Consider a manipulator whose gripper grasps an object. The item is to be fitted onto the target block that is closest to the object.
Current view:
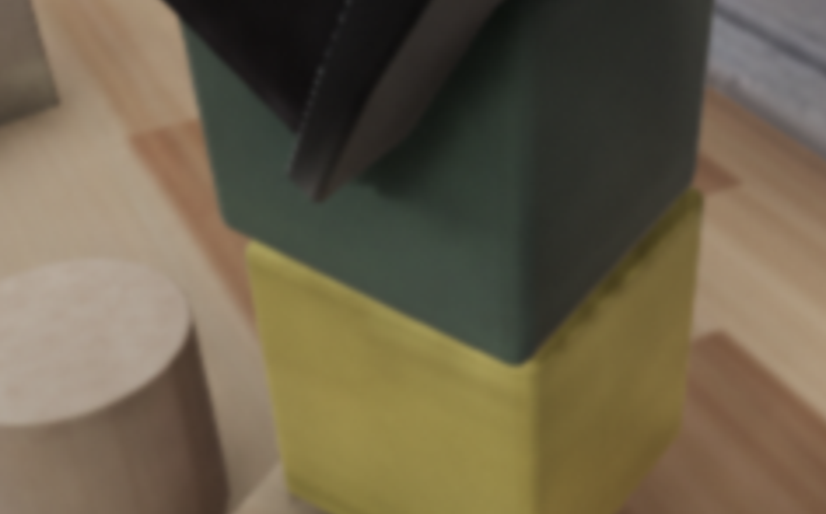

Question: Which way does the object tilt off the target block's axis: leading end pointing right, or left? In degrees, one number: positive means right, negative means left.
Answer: -1

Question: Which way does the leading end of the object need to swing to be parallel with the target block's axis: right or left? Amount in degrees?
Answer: Right, 1°

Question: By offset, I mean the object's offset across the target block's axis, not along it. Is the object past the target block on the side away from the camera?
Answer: No

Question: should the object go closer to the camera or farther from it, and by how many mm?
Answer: farther from the camera, 4 mm

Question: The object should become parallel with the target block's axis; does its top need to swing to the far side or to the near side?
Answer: Far side

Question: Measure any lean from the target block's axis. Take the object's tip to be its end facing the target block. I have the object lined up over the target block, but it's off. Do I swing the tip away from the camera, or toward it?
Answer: Toward the camera.

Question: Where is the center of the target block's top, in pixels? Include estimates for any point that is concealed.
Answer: (480, 214)

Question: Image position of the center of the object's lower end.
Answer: (465, 200)

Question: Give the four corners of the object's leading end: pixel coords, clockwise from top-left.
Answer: (210, 222), (424, 71), (705, 180), (519, 376)

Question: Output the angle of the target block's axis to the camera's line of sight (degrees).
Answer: 56°

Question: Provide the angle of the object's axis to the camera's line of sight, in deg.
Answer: 53°

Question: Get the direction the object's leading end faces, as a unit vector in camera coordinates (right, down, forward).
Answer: [-0.02, 0.75, 0.67]

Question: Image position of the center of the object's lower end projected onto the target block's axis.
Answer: (479, 175)

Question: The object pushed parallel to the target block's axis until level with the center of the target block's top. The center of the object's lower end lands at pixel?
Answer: (467, 240)
